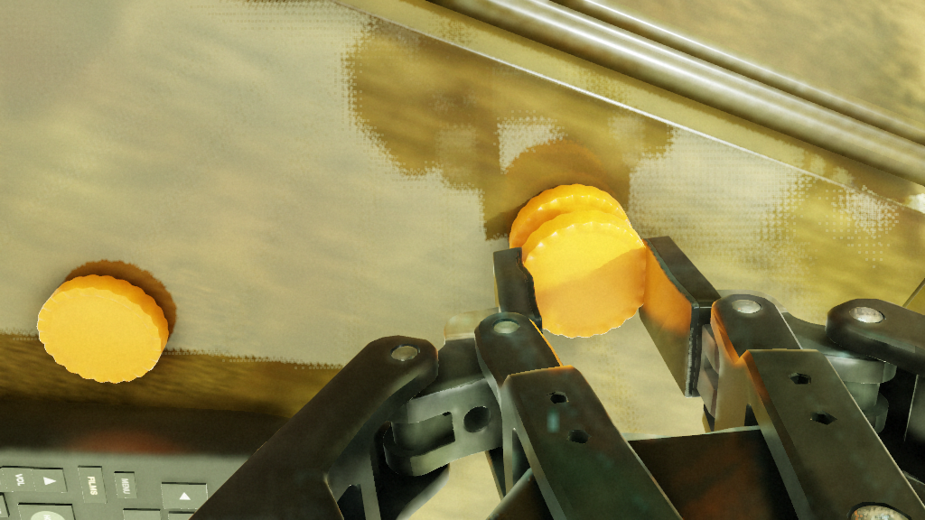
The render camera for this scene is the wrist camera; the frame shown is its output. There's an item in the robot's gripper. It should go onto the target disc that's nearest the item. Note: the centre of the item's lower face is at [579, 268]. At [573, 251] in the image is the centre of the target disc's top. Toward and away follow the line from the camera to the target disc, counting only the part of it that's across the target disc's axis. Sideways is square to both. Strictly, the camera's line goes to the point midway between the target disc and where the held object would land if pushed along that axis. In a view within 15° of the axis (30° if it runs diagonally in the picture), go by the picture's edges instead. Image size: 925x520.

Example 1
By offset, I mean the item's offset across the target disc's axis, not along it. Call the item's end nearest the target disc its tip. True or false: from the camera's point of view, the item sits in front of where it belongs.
True
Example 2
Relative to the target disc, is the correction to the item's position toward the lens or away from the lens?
Away from the lens
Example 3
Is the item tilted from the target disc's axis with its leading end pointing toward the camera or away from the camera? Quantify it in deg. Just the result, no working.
Away, 1.0°
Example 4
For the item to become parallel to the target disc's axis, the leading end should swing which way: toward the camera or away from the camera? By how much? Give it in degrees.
Toward, 1.0°
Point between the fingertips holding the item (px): [580, 280]
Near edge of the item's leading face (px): [560, 213]
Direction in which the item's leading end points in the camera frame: [-0.05, -0.49, 0.87]
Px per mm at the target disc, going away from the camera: 3.3
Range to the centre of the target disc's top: 18.6 cm
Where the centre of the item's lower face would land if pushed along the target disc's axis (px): [572, 245]
